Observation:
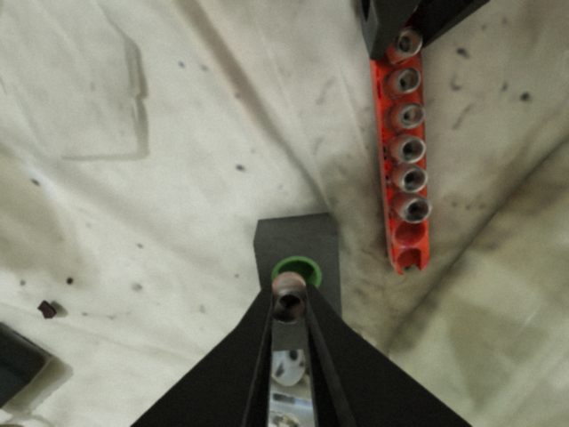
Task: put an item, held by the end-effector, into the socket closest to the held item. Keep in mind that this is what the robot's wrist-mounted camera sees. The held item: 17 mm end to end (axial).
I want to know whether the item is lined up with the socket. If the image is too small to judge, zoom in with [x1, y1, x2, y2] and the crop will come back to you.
[250, 220, 350, 320]
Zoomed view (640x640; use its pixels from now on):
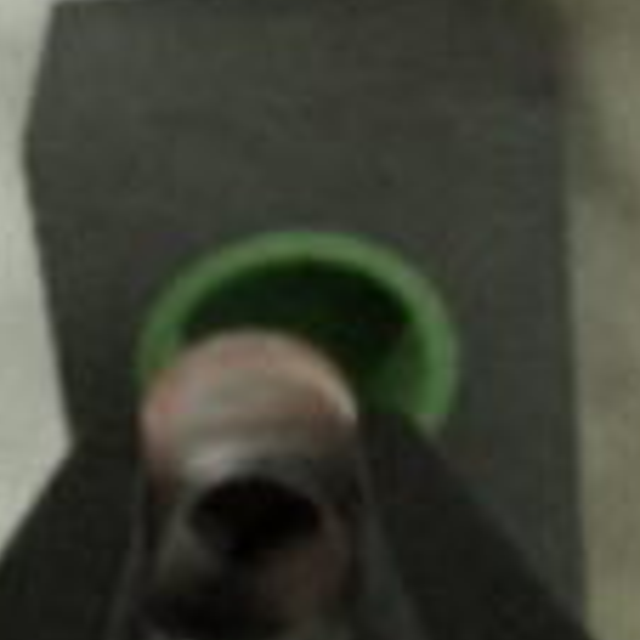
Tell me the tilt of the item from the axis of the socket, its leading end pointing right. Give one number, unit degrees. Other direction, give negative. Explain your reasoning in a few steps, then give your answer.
Leading end at [250, 430]
10 mm back along its center line: [254, 501]
If it were straight, that would be at [253, 528]
The difference has a component of 2.6 px right
At about 16.91 px/mm, that's 2.6 / 16.91 = 0.2 mm
Its rear end leans asin(0.2 / 10) = 1° that way, so its leading end points left
Answer: -1
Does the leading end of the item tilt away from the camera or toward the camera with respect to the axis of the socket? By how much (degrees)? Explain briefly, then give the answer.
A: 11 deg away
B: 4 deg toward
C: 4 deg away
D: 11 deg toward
If it were straight, the item would be seen about 35° from end-on
It's seen about 24° from end-on
Its rear end leans 35 - 24 = 11° toward the camera, so its leading end points away from the camera
Answer: A
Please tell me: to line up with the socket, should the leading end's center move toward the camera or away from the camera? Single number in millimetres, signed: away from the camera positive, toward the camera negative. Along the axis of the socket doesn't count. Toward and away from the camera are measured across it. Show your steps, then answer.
Leading end at [250, 430], socket at [297, 369]
Gap along the axis ≈ 10.3 mm
Pushed straight in, it lands at [247, 343]
Its miss has a component of 28.8 px toward the camera
Scale that way ≈ 12.39 px/mm
Offset = 28.8 / 12.39 = 2.3 mm
Answer: 2.3
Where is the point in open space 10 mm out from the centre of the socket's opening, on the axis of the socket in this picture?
[303, 454]
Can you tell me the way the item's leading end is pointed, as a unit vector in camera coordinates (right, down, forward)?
[-0.01, -0.17, 0.98]
